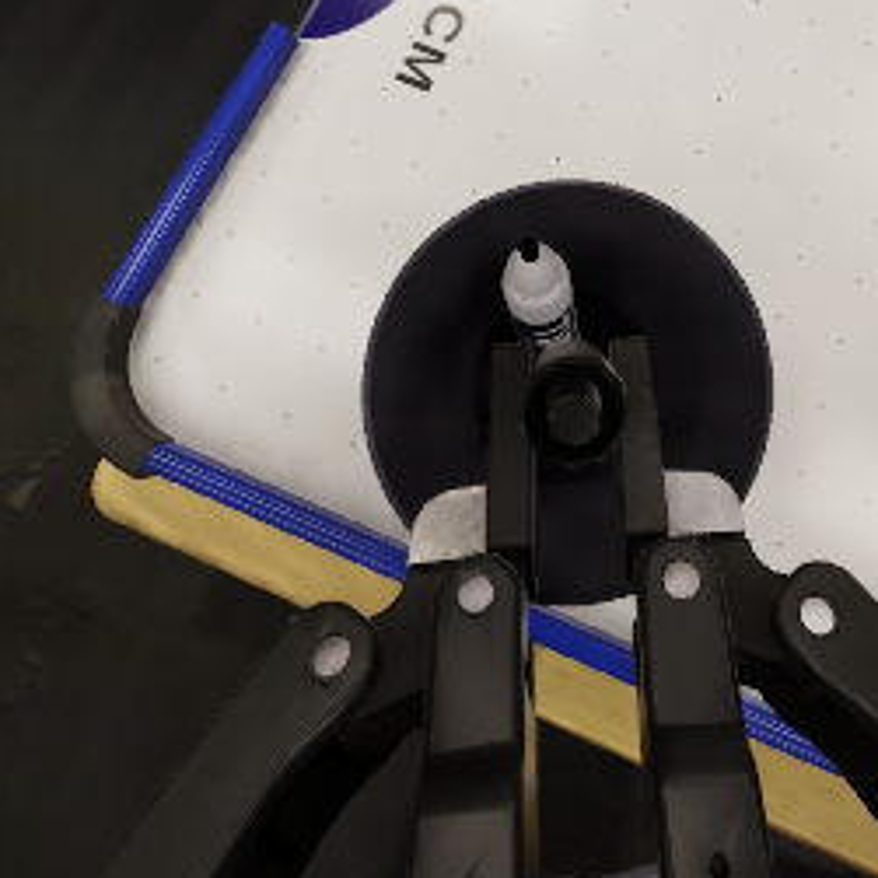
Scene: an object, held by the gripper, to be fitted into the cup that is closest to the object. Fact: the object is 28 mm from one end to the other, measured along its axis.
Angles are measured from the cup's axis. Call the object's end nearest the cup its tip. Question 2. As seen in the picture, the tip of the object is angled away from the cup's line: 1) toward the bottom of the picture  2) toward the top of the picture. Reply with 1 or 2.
2
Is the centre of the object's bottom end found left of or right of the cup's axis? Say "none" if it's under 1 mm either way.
none
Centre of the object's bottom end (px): (571, 378)
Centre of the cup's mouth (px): (571, 375)
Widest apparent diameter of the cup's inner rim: 412 px
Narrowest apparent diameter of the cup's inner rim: 393 px
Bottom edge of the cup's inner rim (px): (568, 597)
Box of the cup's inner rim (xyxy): [371, 186, 766, 597]
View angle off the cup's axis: 1.8°
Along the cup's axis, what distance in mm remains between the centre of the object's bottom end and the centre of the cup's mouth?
Can't tell exactly when looking along the axis: about 0 to 14 mm. A side view would settle it.
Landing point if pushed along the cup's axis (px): (570, 379)
